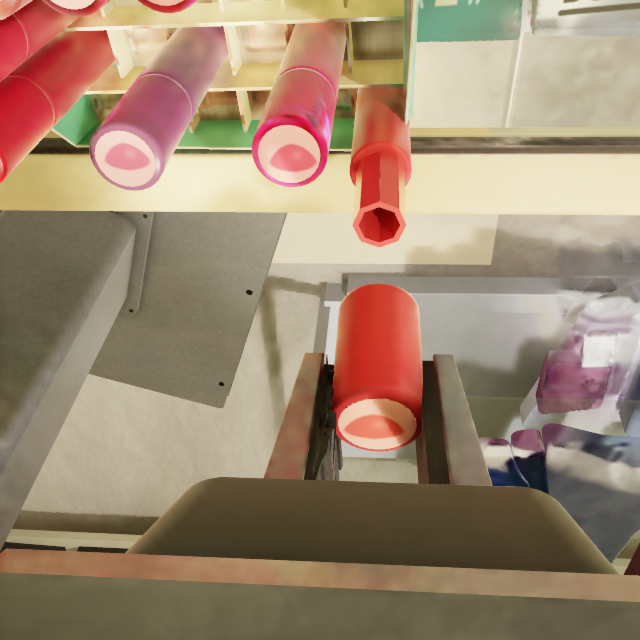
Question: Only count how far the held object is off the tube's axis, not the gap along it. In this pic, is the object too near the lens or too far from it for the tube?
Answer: Too far

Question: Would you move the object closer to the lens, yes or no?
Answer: Yes

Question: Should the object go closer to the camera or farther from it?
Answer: Closer
